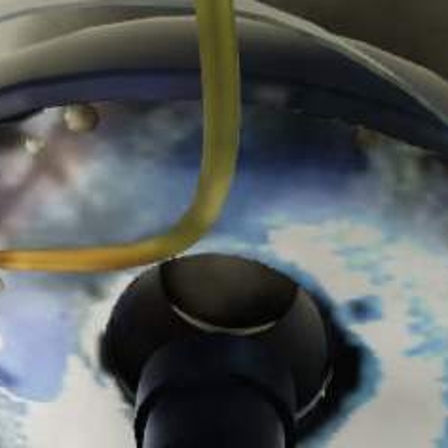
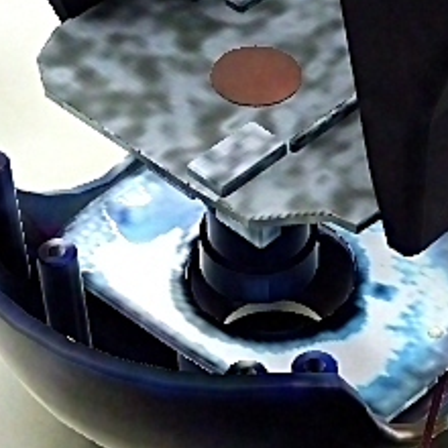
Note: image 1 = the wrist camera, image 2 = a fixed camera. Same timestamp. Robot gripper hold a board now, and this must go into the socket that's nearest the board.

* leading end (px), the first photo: (216, 390)
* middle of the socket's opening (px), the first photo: (218, 351)
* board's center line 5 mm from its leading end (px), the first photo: (215, 424)
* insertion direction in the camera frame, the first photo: [0.14, -0.39, 0.91]
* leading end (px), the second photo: (259, 262)
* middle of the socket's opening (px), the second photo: (271, 269)
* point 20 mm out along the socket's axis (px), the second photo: (268, 158)
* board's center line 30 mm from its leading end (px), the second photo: (256, 97)
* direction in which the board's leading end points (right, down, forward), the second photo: [-0.04, 0.68, 0.74]
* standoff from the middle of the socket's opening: 3.2 mm
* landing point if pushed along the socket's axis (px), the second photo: (259, 279)
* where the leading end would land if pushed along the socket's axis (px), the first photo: (219, 371)
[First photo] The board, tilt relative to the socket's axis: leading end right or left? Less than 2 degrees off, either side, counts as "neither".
left
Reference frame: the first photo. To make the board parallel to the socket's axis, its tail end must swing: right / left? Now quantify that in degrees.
left, 4 degrees
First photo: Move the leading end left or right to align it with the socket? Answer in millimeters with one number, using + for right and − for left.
-0.4
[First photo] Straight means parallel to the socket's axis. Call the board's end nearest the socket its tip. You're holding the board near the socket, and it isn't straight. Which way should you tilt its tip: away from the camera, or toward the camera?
away
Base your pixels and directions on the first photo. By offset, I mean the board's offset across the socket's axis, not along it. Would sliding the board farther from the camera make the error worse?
Yes
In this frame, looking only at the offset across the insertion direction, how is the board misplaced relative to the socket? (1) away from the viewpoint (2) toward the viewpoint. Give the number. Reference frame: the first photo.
1
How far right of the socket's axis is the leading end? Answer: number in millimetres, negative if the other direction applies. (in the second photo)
-1.6
